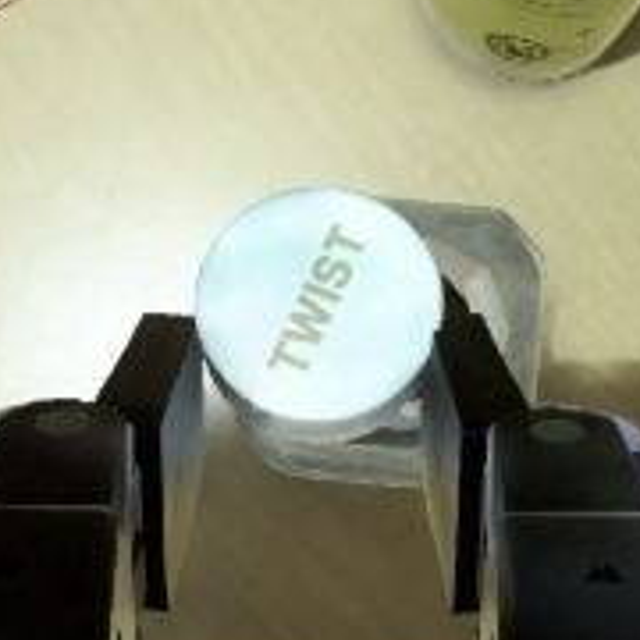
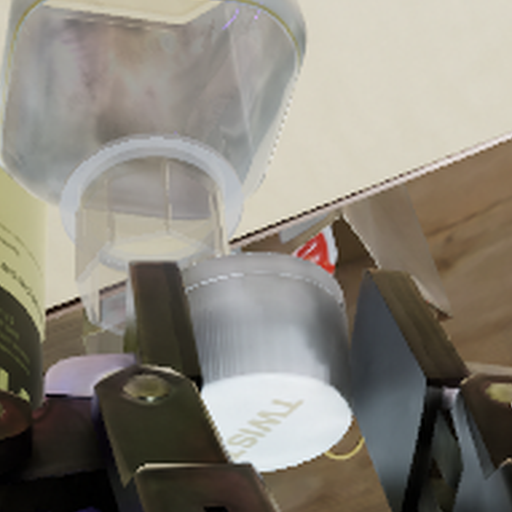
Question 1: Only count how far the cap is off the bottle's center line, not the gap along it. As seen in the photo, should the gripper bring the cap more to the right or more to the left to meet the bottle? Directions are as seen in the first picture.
It should bring it more to the right.
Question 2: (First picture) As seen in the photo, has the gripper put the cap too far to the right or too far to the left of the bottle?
It has put it too far to the left.
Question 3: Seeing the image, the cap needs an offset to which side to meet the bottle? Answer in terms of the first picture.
The right
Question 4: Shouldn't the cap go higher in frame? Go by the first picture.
Yes
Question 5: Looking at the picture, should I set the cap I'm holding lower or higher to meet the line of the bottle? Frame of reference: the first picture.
higher
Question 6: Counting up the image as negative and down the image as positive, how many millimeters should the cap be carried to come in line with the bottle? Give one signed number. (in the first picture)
-0.9 mm
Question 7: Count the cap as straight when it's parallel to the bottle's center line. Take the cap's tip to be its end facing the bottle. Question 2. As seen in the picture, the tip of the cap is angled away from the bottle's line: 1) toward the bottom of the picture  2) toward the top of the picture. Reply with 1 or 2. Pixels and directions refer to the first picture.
1
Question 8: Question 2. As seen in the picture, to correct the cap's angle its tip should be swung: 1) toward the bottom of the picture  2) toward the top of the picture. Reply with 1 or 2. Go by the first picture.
2
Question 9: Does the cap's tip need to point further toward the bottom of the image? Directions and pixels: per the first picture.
No
